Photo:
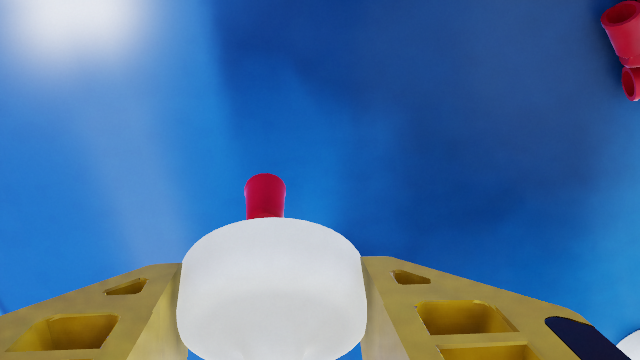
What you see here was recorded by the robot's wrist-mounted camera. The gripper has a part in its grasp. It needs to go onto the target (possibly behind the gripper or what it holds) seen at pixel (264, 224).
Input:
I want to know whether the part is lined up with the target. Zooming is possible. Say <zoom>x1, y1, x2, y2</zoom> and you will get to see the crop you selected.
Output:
<zoom>120, 70, 410, 360</zoom>
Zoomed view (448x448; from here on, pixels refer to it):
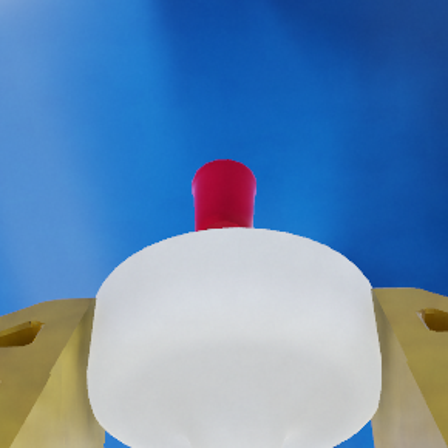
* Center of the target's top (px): [223, 238]
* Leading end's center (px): [236, 317]
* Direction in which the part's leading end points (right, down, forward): [-0.05, -0.73, 0.68]
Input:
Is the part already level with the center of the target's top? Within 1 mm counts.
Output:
No
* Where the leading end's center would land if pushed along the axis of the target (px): [236, 240]
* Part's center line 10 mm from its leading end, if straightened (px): [237, 387]
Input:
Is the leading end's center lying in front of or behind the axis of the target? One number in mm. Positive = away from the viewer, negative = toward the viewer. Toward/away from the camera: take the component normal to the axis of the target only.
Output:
0.4
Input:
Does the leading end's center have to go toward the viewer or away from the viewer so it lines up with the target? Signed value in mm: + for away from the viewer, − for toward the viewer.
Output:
-0.4
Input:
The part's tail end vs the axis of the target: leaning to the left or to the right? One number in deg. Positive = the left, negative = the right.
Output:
0
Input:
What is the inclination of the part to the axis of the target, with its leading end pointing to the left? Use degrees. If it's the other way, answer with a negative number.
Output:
0
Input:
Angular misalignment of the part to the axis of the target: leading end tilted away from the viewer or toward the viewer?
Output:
Toward
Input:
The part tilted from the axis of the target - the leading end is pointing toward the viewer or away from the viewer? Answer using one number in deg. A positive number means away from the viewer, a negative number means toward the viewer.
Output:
-7
